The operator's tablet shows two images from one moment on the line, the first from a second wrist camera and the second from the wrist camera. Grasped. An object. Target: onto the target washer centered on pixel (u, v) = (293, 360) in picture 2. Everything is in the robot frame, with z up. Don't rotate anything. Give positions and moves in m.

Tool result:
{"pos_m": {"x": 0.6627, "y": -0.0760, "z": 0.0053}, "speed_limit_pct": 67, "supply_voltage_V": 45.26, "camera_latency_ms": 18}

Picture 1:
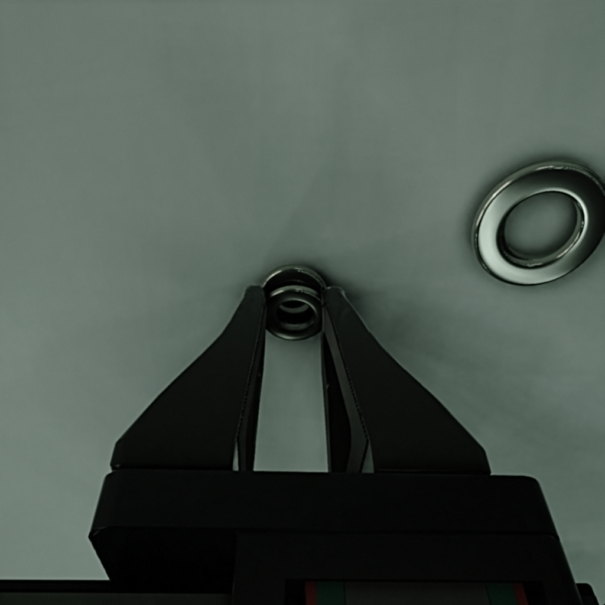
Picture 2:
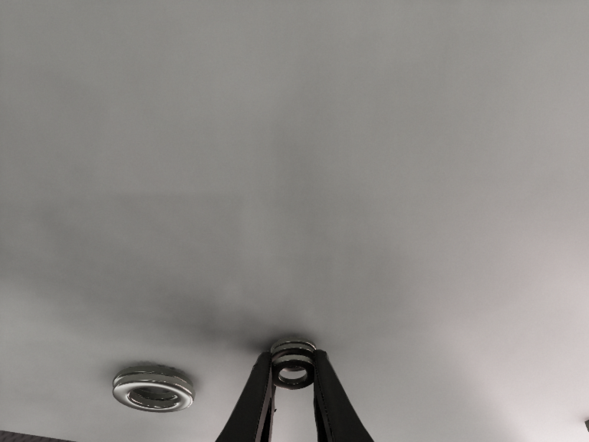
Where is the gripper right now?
{"x": 0.6627, "y": -0.0760, "z": 0.0053}
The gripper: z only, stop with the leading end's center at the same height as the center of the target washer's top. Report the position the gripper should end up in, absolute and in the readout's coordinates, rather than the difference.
{"x": 0.6627, "y": -0.0760, "z": 0.0009}
